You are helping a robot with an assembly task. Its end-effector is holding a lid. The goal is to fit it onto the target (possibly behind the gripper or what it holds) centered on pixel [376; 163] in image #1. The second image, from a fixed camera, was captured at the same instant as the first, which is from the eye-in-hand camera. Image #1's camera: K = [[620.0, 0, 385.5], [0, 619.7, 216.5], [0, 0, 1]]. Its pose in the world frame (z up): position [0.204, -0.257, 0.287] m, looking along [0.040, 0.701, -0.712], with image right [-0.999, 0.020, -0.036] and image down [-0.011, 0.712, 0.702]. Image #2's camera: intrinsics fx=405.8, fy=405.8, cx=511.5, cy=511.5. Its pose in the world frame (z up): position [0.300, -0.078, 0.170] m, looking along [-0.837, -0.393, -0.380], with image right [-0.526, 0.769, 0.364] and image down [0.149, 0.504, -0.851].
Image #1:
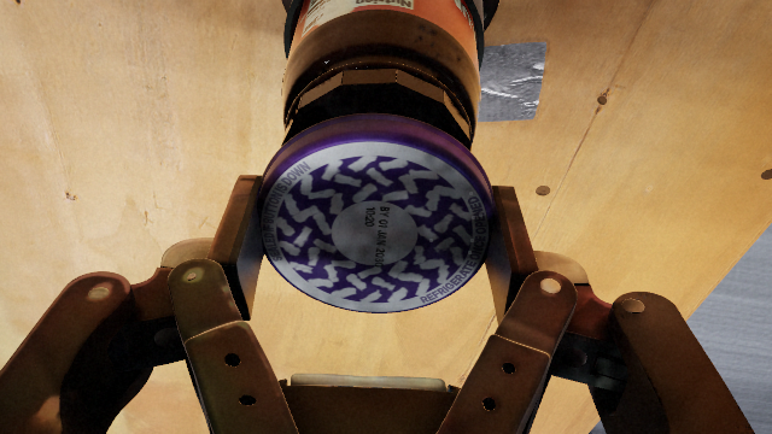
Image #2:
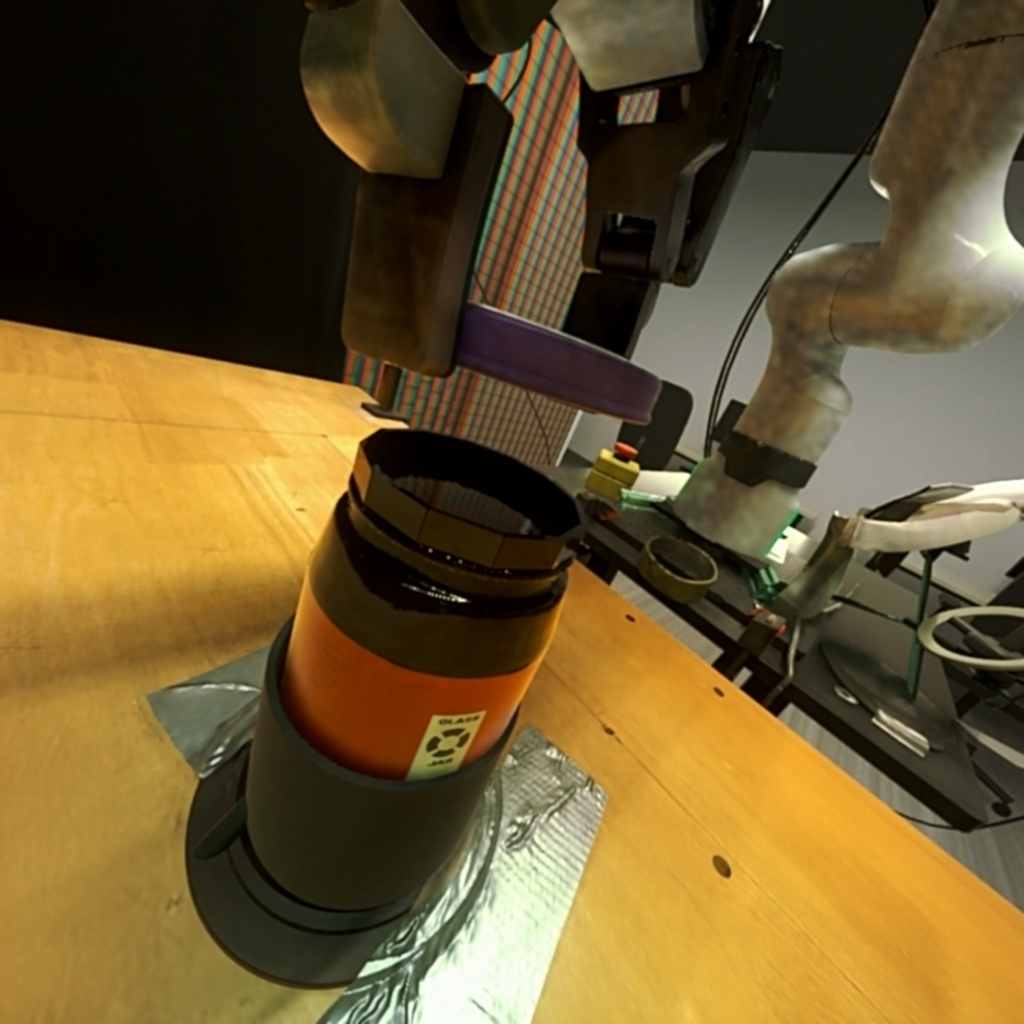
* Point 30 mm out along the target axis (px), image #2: (524, 359)
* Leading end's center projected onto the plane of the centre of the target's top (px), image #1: (379, 157)
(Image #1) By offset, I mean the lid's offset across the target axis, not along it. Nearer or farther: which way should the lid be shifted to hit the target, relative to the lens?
Farther
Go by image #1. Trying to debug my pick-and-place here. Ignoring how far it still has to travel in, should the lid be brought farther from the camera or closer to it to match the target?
Farther
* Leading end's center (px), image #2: (512, 376)
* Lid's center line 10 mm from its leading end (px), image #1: (374, 237)
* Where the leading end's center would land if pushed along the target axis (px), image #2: (477, 470)
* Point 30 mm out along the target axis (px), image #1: (371, 230)
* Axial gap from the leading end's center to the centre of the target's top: 25.5 mm
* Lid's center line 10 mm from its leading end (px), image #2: (526, 332)
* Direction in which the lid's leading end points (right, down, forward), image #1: [0.03, -0.65, 0.76]
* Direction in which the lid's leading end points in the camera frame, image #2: [-0.31, 0.89, 0.34]
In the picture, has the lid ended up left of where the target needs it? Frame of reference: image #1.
No
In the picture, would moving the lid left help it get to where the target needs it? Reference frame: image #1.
Yes
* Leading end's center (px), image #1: (375, 214)
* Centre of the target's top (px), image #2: (481, 475)
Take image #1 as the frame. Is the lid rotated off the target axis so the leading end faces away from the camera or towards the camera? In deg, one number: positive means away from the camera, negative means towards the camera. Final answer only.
4
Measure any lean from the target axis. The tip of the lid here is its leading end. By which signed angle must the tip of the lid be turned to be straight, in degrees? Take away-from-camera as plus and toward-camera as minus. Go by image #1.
-4°
